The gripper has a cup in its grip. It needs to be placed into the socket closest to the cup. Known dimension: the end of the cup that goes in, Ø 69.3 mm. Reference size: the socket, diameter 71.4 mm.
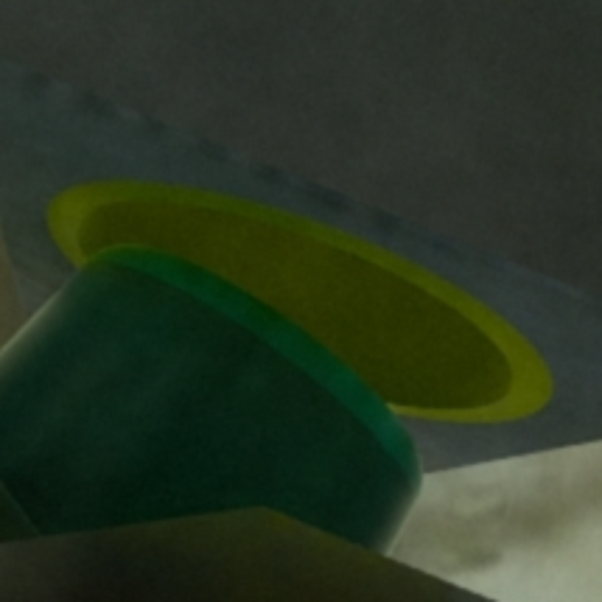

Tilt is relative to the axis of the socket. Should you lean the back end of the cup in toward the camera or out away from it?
away

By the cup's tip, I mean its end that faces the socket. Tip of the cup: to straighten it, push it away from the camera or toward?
Toward

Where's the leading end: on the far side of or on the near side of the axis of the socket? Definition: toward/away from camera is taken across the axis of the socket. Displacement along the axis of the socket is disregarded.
far side

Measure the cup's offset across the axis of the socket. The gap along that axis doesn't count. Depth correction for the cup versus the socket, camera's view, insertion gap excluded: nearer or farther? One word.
nearer
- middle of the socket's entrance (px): [278, 316]
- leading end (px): [251, 366]
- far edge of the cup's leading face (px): [235, 406]
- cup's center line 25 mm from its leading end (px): [162, 489]
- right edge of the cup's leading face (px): [419, 483]
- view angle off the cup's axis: 75°
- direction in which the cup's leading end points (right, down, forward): [0.60, -0.75, 0.27]
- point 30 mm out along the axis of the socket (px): [211, 493]
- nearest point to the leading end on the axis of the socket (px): [262, 359]
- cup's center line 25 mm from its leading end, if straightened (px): [196, 510]
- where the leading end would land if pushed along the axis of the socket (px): [267, 325]
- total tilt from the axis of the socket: 14°
